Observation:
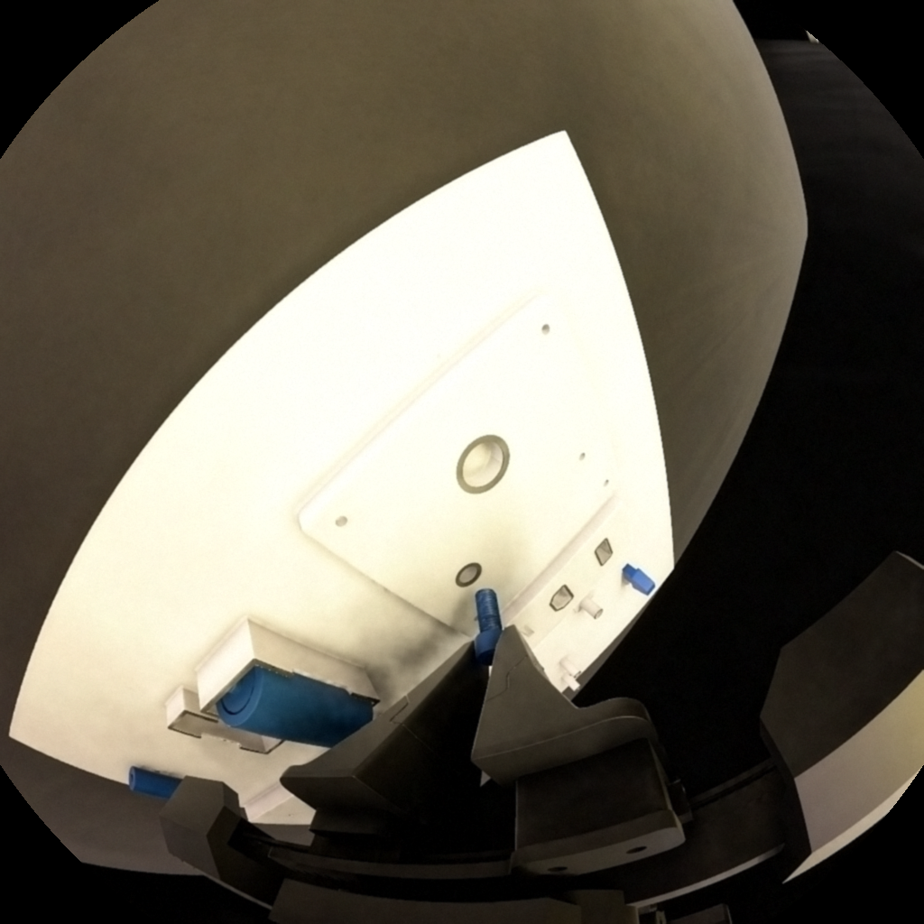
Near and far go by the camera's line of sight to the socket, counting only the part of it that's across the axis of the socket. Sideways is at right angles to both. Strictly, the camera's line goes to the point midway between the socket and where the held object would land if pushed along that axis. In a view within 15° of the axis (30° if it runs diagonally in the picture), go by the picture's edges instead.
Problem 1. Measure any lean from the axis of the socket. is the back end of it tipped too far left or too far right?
left

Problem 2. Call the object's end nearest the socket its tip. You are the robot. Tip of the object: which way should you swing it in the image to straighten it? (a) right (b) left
b
